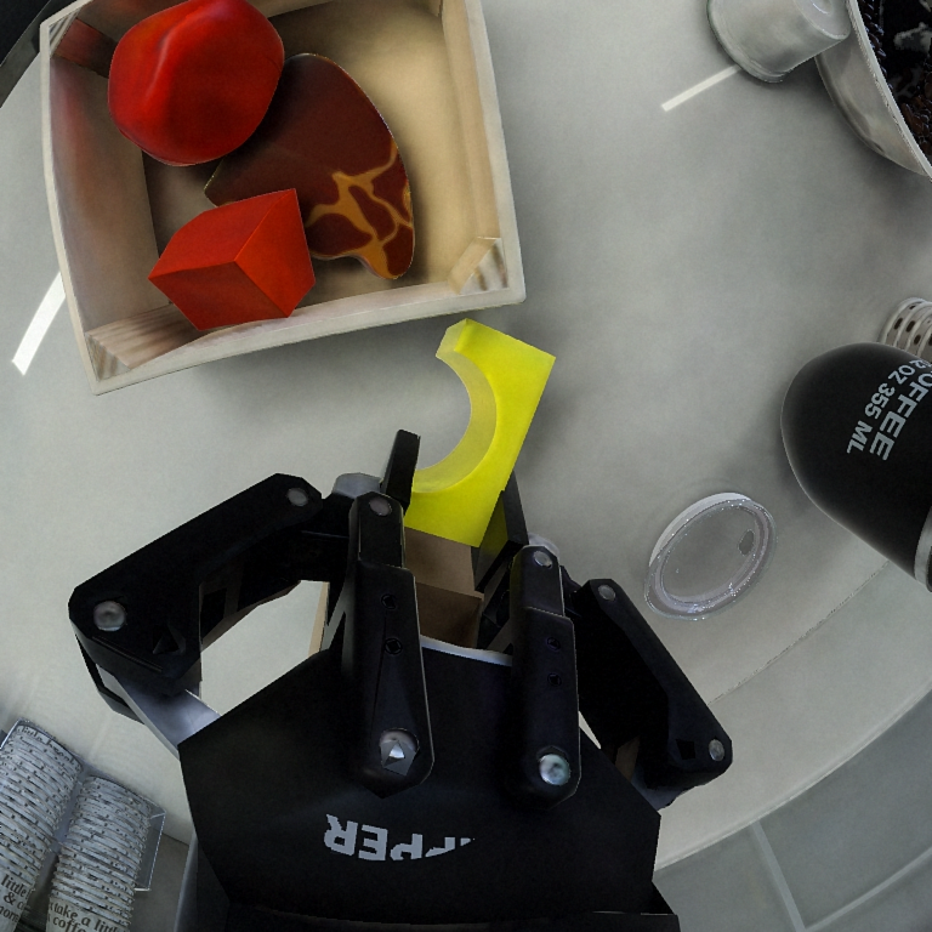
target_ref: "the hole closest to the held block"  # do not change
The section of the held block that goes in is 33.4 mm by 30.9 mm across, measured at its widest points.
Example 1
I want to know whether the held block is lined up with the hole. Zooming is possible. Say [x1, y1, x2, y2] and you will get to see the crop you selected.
[200, 210, 740, 750]
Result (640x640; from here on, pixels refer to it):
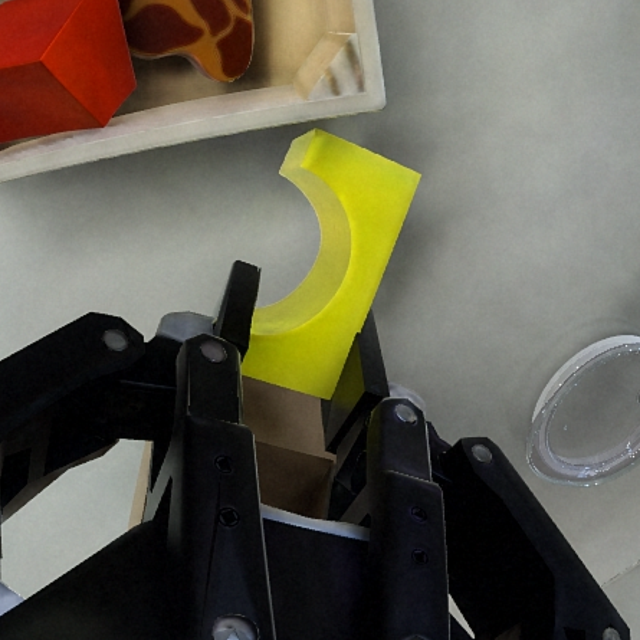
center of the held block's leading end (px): (273, 369)
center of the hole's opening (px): (288, 488)
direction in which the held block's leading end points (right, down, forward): [-0.37, 0.93, 0.08]
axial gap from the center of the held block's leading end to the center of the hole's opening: 22 mm
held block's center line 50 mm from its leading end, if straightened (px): (347, 201)
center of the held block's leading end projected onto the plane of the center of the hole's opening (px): (246, 430)
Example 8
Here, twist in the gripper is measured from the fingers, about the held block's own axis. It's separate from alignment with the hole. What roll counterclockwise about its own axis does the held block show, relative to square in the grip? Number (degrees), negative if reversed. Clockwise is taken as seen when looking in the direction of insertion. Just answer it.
+2
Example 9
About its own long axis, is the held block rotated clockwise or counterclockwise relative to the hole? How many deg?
0°
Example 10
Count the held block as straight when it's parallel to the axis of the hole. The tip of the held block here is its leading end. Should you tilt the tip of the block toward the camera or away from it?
away
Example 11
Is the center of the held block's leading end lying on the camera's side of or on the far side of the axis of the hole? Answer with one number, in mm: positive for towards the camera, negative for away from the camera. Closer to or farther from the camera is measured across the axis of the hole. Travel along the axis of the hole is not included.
-16
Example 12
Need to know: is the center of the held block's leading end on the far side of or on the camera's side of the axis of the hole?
far side
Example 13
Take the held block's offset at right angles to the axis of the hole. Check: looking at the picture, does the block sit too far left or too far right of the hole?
Too far left
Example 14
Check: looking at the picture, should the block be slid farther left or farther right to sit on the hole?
Farther right
